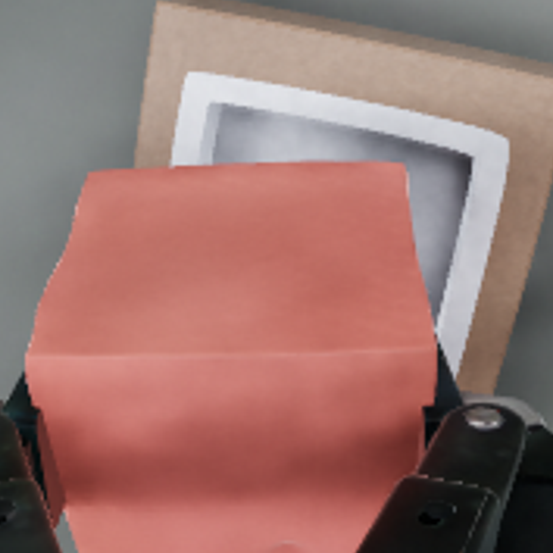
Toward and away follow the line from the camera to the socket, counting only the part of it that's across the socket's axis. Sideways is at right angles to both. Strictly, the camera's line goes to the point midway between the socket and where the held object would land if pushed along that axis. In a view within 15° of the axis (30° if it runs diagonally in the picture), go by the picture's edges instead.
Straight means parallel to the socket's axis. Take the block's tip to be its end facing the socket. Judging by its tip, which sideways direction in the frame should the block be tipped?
Right

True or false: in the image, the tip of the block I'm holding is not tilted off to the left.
False

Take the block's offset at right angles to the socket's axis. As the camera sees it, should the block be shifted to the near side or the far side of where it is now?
the near side

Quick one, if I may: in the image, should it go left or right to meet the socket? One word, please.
right

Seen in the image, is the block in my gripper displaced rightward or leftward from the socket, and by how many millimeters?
Leftward, 10 mm

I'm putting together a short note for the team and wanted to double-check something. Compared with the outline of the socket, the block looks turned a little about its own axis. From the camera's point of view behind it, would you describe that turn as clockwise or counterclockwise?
Counterclockwise

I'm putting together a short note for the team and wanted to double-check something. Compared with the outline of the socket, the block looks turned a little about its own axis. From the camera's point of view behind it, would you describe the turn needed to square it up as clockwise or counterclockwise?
Clockwise

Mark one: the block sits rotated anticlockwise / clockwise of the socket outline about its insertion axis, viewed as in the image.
anticlockwise

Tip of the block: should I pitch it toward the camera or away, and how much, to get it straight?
Away, 8.0°
